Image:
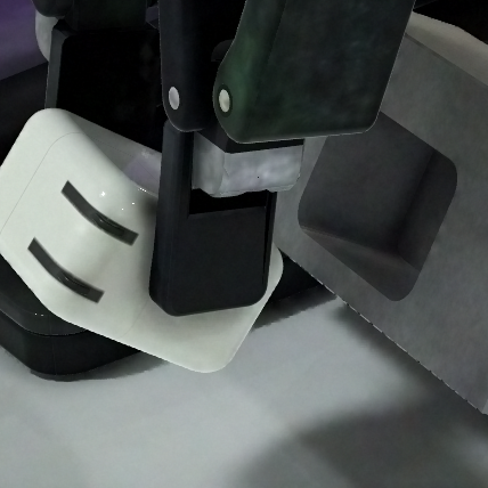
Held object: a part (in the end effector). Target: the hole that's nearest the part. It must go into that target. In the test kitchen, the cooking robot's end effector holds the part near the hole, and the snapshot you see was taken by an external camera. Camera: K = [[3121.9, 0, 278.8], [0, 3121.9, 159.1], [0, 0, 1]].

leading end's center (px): (218, 276)
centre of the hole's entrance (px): (374, 196)
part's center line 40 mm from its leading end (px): (58, 209)
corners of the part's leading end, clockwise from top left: (209, 180), (295, 266), (228, 377), (146, 286)
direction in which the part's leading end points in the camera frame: [0.74, 0.34, 0.58]
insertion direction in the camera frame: [0.79, 0.23, 0.56]
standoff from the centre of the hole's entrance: 35.5 mm
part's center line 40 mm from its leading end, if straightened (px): (47, 232)
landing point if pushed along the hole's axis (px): (360, 313)
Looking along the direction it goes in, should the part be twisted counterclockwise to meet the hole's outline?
Yes.
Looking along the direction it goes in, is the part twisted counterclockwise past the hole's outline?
No.
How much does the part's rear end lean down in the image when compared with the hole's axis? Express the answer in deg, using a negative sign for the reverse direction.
-7
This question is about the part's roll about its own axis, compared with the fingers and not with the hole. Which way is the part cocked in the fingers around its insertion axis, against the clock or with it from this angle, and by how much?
With the clock, 3°
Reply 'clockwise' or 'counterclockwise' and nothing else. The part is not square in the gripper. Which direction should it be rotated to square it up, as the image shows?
counterclockwise
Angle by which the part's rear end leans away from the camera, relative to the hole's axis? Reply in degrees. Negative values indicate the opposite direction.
-2
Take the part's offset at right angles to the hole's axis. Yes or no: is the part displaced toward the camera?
Yes
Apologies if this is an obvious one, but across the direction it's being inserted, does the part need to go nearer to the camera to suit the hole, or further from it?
further
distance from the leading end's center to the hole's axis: 24.3 mm
